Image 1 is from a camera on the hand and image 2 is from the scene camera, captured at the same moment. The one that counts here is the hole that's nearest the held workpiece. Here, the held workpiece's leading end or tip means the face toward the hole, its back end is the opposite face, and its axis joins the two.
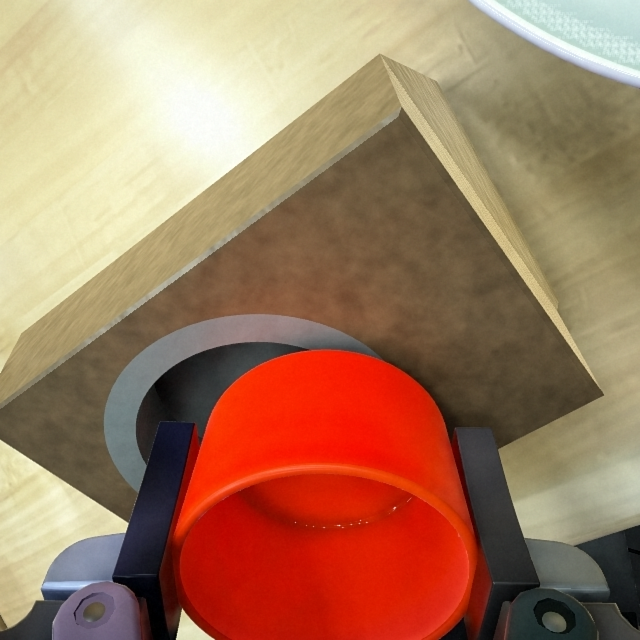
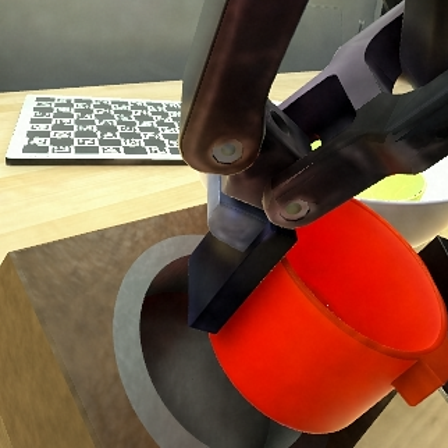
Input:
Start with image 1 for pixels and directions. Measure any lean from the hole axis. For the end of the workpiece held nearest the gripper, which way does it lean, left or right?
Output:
left
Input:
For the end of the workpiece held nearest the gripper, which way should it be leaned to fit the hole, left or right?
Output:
right
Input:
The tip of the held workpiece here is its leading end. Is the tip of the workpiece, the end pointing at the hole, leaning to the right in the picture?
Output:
Yes
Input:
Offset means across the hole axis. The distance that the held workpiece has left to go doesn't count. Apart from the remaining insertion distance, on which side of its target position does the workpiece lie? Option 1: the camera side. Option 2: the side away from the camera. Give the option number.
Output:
1
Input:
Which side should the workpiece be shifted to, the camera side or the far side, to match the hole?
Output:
The far side, 2.6 mm.
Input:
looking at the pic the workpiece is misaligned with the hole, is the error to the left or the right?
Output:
to the right
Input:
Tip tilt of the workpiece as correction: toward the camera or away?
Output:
As correction, the tip should be tilted 4° toward the camera.
